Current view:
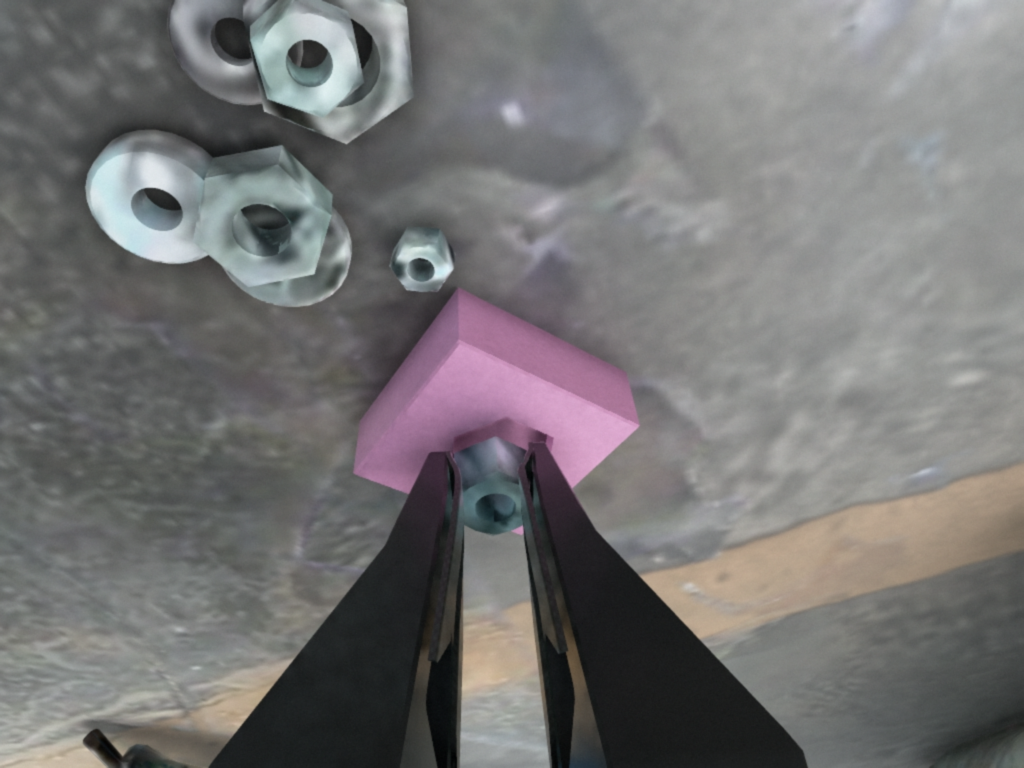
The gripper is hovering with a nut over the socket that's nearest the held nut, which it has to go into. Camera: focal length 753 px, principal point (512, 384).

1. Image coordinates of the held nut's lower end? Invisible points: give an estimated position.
(493, 467)

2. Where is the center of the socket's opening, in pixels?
(501, 457)

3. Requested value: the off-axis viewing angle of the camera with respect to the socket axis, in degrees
48

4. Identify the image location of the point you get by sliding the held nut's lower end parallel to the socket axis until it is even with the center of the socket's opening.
(492, 457)

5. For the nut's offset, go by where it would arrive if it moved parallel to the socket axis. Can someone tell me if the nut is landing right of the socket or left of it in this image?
It's landing left of it.

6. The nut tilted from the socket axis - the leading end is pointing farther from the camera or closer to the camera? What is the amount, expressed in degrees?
4° farther

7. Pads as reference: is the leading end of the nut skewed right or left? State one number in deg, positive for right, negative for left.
-1
